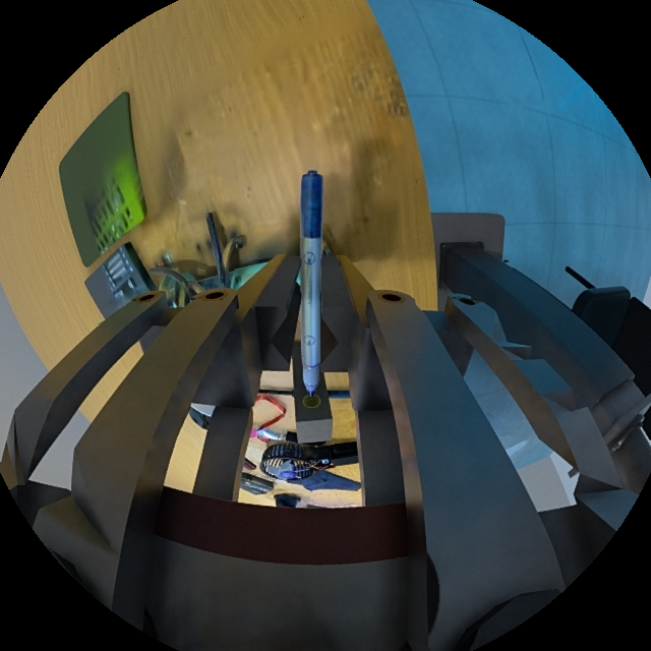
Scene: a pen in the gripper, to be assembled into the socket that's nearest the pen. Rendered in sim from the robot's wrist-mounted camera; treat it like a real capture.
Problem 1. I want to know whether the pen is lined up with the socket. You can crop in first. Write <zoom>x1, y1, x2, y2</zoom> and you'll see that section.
<zoom>240, 360, 350, 470</zoom>
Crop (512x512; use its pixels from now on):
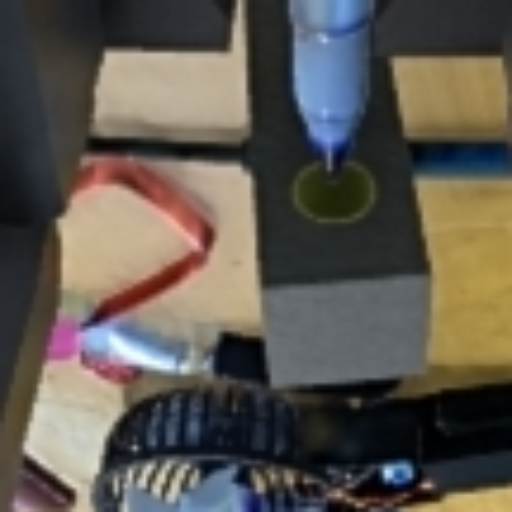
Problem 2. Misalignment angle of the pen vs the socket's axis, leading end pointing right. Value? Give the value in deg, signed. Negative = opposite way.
-0.8
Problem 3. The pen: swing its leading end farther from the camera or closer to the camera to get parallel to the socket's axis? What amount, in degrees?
Farther, 5.6°
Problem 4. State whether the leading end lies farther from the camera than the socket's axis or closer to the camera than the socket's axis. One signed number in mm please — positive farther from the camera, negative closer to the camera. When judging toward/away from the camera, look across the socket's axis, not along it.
0
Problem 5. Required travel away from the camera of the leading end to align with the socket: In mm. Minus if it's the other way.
0
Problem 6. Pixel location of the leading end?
[333, 183]
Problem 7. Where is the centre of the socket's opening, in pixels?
[334, 190]
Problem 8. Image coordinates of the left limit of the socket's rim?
[296, 191]
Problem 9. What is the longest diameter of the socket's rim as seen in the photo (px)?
76 px
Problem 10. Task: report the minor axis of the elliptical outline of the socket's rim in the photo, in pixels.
57 px
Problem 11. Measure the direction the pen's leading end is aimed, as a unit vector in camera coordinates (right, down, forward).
[-0.03, 0.89, 0.45]
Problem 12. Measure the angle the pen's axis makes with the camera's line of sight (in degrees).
45.8°
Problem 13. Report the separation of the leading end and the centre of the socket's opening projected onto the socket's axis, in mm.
2 mm
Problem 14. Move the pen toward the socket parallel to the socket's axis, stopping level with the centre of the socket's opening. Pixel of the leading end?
[333, 191]
